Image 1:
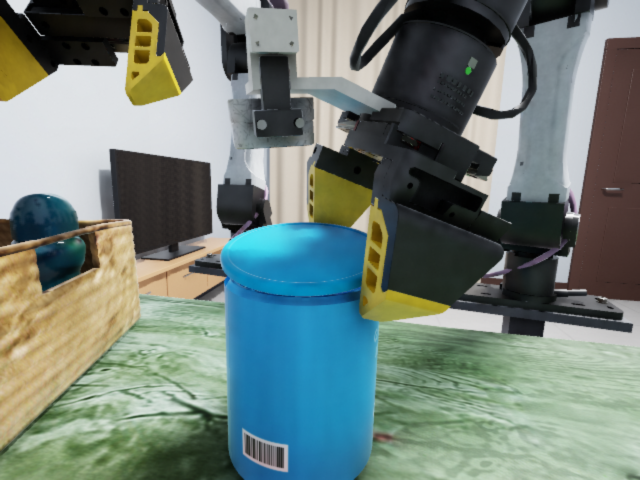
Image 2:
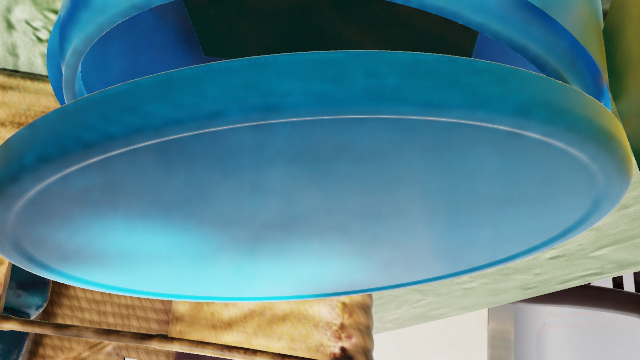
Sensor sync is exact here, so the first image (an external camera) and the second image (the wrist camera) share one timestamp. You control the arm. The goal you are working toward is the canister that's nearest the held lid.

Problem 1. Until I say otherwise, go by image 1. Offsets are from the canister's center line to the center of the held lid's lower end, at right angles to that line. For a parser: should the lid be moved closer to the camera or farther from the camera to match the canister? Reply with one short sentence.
It should be moved closer to the camera.
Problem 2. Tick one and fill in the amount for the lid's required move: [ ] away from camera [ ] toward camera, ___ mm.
Toward camera, 0.6 mm
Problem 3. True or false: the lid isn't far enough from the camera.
False
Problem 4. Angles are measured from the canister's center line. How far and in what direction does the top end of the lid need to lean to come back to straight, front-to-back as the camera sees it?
11° away from the camera
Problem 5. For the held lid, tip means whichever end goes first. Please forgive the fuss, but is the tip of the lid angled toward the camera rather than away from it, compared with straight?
No
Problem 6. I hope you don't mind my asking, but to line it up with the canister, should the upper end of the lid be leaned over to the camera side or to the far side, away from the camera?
Far side
